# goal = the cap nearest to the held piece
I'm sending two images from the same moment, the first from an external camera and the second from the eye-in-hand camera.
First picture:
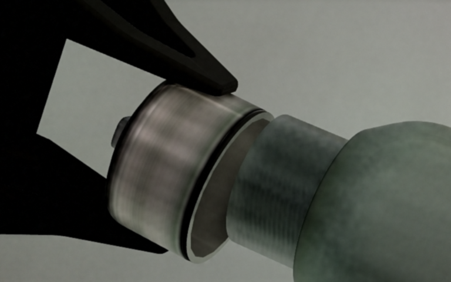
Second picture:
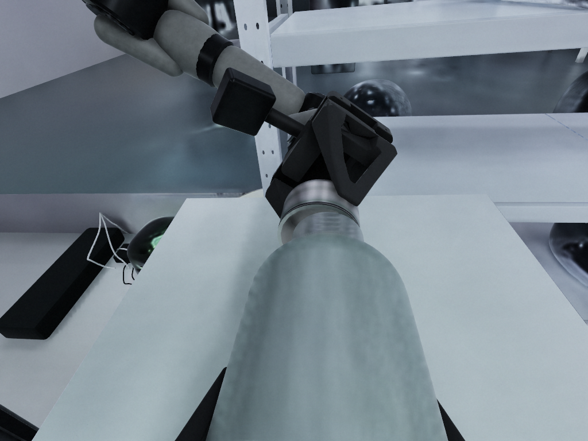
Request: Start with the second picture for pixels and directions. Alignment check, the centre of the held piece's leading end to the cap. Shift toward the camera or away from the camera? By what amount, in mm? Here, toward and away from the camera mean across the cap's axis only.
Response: Away, 3.8 mm
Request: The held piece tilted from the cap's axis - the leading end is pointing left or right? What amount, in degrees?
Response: Left, 1 degree
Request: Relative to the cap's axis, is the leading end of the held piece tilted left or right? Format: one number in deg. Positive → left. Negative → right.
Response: 1
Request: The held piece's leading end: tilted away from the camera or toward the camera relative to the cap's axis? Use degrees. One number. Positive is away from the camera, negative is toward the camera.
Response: 4
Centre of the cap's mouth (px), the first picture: (232, 188)
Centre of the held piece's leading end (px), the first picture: (261, 178)
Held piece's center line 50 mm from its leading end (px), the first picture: (409, 243)
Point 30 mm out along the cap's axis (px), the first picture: (317, 232)
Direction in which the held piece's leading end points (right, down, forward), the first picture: [-0.85, -0.37, 0.37]
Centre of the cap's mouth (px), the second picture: (318, 238)
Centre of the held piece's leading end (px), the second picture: (327, 241)
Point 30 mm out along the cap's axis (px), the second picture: (315, 275)
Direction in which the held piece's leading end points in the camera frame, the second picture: [0.10, -0.56, 0.82]
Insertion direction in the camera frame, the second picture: [0.12, -0.62, 0.78]
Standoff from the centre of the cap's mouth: 6.9 mm
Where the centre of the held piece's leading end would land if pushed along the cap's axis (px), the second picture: (327, 234)
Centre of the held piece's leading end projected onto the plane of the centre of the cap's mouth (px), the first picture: (242, 168)
